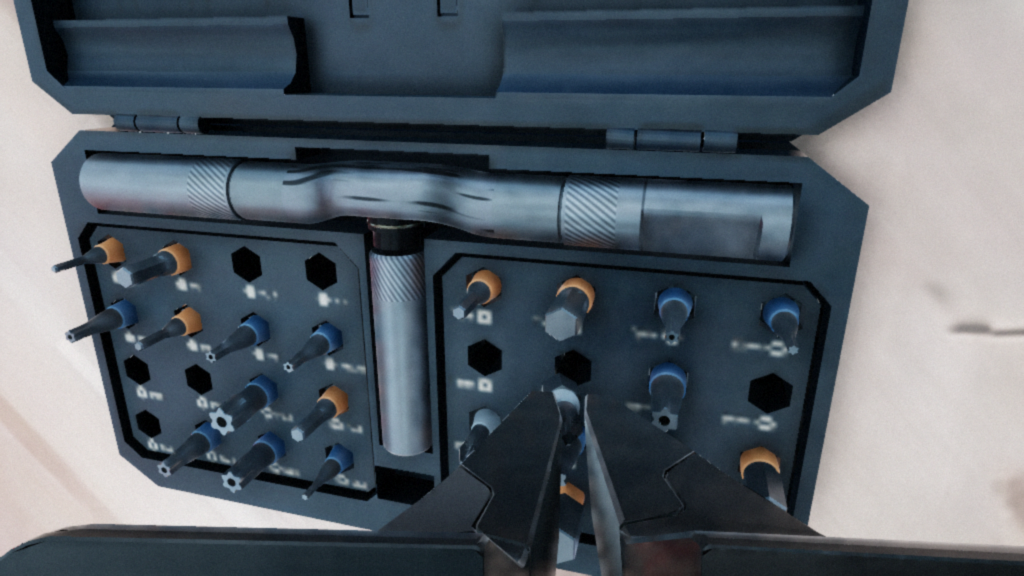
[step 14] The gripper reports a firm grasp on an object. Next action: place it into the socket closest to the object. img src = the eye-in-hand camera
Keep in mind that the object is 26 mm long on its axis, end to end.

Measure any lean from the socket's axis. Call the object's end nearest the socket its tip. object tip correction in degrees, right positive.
9
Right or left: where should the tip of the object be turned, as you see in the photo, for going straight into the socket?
right
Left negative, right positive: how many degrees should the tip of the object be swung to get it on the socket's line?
9°
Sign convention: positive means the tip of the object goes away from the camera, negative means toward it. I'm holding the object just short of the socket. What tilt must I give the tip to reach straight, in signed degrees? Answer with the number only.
-17
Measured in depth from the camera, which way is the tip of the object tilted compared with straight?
Away from the camera
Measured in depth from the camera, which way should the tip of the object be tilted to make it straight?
Toward the camera
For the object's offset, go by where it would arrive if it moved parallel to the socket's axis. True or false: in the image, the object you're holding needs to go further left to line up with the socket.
False
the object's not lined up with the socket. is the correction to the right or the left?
to the right
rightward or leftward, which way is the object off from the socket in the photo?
leftward
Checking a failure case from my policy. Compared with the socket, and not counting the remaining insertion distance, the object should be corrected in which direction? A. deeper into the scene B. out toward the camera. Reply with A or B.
B
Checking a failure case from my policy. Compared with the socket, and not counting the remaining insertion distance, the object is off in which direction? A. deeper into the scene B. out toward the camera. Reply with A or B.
A
